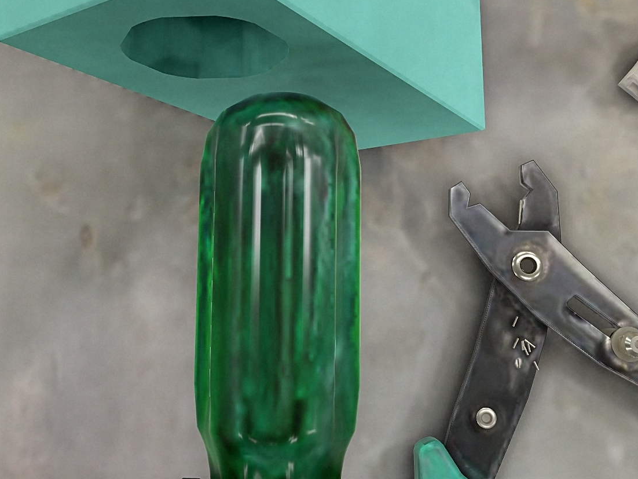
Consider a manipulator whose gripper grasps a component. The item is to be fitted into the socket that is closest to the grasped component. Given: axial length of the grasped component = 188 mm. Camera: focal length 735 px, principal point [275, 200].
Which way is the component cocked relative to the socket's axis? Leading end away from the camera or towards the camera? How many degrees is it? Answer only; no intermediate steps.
1° towards
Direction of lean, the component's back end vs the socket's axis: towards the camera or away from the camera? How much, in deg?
1° away
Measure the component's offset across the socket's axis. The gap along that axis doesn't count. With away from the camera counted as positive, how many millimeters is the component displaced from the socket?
1 mm
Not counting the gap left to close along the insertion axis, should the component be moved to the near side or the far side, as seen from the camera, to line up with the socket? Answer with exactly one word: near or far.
near
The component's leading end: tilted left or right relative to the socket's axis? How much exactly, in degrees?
0°
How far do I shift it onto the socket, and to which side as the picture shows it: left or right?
12 mm to the left
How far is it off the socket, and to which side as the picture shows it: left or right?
12 mm to the right
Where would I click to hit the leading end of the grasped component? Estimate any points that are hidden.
[281, 99]
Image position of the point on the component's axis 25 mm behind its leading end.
[279, 263]
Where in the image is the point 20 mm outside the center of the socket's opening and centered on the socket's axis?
[201, 179]
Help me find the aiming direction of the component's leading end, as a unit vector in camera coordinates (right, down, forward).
[0.01, -0.99, 0.17]
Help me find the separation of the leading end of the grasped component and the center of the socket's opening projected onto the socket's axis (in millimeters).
7
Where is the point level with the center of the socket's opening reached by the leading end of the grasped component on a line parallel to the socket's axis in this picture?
[281, 55]
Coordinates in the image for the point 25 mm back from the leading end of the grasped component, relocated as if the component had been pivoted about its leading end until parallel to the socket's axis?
[280, 263]
